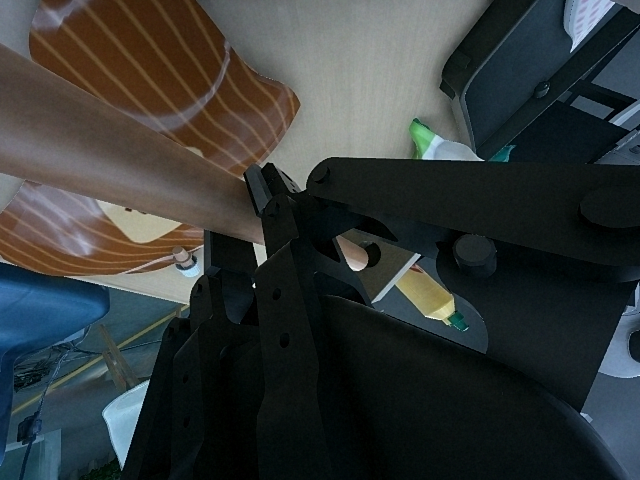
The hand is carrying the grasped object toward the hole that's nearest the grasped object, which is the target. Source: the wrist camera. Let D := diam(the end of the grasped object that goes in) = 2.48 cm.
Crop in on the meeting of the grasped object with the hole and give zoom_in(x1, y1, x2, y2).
zoom_in(310, 180, 410, 280)
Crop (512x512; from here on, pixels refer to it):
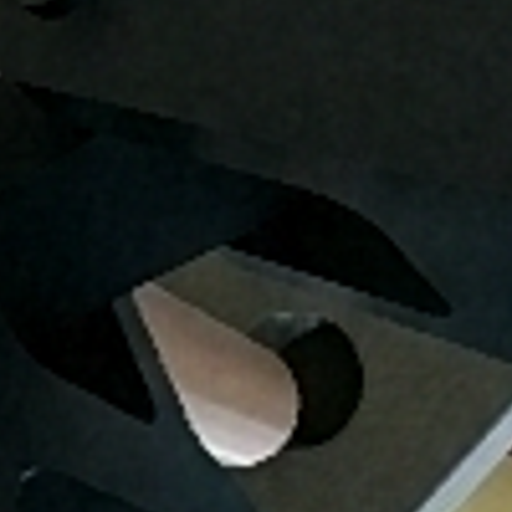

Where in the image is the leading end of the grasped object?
(241, 405)

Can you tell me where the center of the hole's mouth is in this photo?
(294, 379)

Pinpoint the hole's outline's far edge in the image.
(230, 368)

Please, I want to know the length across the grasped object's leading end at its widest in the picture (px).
121 px

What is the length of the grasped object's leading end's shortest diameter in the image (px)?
114 px

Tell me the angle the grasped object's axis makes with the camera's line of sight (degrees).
22.8°

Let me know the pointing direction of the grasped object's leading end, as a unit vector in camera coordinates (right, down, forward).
[0.51, 0.23, 0.83]

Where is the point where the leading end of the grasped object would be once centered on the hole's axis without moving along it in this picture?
(255, 370)

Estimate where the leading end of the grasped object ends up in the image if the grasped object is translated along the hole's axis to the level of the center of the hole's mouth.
(280, 411)

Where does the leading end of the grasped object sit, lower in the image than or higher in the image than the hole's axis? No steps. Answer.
Lower

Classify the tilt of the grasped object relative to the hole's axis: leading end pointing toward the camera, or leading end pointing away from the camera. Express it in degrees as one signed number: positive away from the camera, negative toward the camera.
-0.9

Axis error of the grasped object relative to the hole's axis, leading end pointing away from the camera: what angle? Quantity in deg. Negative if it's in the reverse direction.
-0.9

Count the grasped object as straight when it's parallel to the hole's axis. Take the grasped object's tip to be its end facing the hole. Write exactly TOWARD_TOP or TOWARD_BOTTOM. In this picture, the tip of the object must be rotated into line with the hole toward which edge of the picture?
TOWARD_TOP
